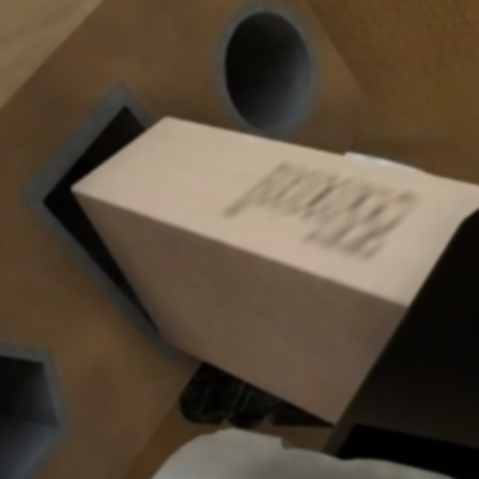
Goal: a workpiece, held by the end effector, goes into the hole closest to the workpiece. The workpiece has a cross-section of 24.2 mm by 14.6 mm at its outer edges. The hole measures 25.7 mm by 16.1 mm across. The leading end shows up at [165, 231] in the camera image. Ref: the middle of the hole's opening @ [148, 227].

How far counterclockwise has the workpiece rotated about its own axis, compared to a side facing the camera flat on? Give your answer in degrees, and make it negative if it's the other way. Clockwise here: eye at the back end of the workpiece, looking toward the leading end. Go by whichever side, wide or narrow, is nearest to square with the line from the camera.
-35
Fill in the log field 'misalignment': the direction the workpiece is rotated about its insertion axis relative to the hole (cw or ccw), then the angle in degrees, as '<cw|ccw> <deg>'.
cw 8
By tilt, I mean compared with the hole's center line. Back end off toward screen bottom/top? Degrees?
Toward screen bottom, 9°
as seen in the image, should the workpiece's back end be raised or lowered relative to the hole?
it should be raised.
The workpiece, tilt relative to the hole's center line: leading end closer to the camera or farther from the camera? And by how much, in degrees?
farther, 7 deg
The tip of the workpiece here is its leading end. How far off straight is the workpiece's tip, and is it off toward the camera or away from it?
7°, away from the camera
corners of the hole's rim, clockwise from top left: [125, 104], [238, 249], [169, 345], [41, 201]
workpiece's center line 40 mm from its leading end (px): [386, 310]
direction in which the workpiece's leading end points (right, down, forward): [-0.68, -0.16, 0.71]
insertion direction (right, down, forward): [-0.78, -0.01, 0.62]
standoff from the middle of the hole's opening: 2.7 mm
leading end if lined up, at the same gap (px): [162, 228]
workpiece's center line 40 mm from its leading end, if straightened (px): [428, 245]
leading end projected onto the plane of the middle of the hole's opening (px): [151, 230]
